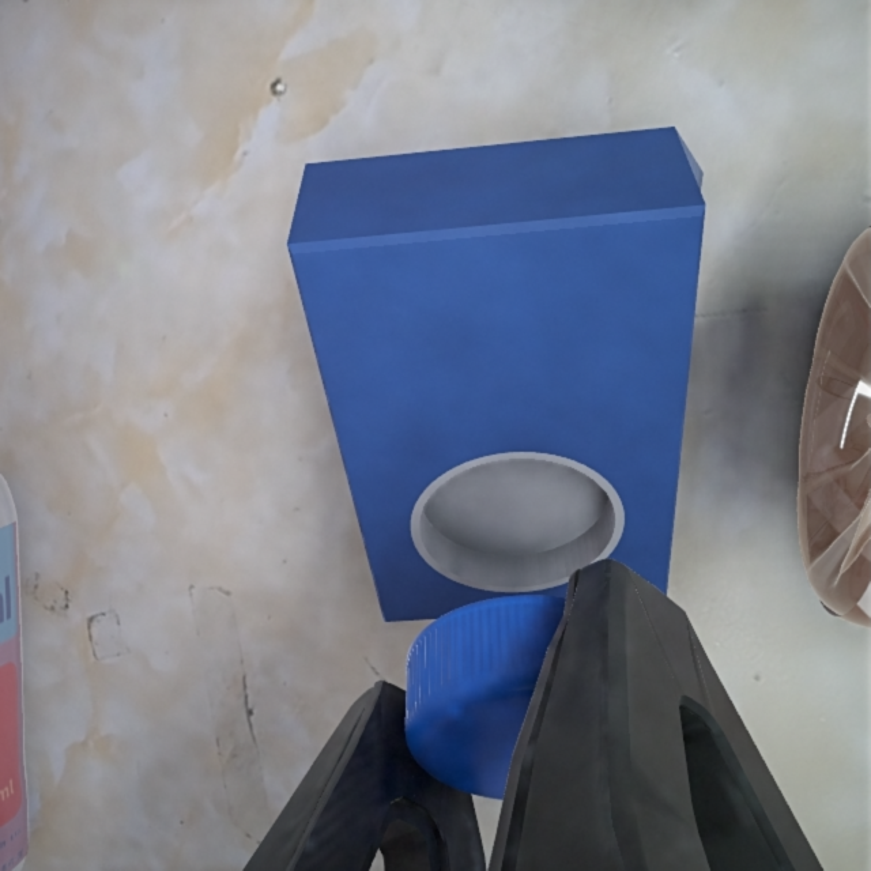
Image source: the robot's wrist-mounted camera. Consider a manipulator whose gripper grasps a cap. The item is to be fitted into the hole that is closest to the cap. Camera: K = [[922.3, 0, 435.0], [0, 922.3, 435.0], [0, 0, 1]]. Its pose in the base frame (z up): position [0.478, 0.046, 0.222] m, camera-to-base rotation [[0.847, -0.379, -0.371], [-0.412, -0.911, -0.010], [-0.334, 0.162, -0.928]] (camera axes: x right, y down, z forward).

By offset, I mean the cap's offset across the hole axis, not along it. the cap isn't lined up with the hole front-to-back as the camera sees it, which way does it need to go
back, away from the camera
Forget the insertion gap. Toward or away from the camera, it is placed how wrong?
Too much toward the camera
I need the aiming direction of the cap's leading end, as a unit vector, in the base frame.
[0.03, 0.62, -0.79]
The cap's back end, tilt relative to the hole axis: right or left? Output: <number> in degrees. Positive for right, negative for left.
-1.4
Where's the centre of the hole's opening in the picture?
(516, 527)
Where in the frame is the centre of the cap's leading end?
(527, 666)
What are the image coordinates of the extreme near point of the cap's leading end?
(522, 594)
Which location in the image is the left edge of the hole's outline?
(420, 533)
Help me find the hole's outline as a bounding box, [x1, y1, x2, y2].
[420, 459, 615, 586]
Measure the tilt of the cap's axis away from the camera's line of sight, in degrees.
58.4°
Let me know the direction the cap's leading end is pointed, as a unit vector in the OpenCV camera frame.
[0.03, -0.70, 0.71]
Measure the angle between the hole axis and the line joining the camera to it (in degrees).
49.4°
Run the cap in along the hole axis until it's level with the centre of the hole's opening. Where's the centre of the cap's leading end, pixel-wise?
(514, 478)
